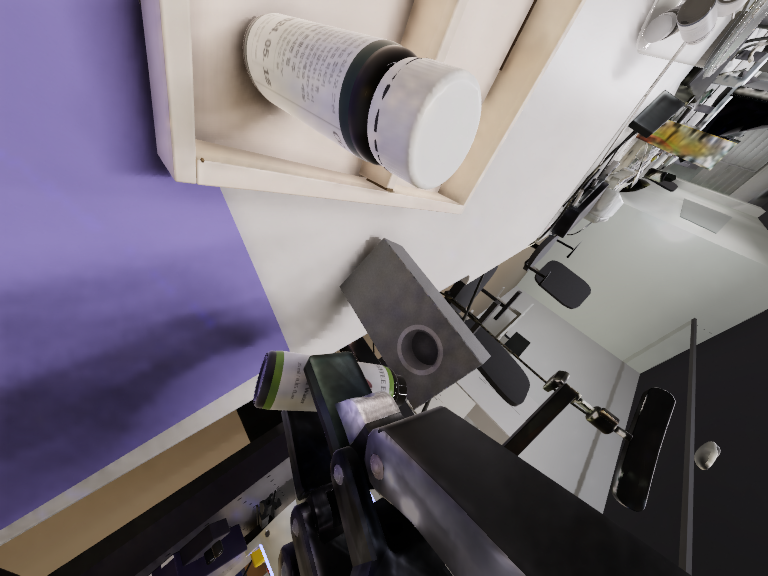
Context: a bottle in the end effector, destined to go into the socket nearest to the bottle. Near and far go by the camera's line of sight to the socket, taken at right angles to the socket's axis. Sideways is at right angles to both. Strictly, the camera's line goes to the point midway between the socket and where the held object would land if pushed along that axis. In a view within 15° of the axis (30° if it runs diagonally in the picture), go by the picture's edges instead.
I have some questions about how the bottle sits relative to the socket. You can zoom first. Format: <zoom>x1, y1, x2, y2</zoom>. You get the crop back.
<zoom>220, 276, 520, 576</zoom>
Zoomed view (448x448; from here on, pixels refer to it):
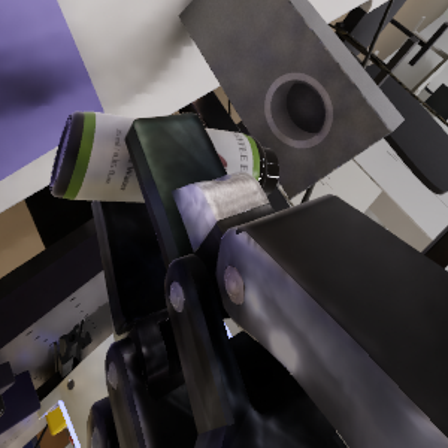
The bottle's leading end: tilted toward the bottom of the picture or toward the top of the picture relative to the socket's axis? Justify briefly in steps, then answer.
Leading end at (266, 170)
50 mm back along its center line: (131, 158)
If it were straight, that would be at (170, 227)
The difference has a component of 79.9 px toward the top of the picture
At about 3.8 px/mm, that's 79.9 / 3.8 = 21.0 mm
Its rear end leans asin(21.0 / 50) = 25° that way, so its leading end points toward the bottom of the picture
So: down
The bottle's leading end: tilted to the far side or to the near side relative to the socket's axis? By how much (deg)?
19° to the near side
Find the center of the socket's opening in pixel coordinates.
(296, 109)
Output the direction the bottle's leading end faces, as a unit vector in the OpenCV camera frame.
[0.85, 0.27, 0.46]
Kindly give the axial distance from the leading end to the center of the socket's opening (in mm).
28.9
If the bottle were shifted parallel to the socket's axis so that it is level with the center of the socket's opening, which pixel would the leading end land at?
(298, 152)
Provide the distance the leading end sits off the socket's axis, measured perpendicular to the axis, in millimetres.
17.9
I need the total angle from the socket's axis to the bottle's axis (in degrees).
31
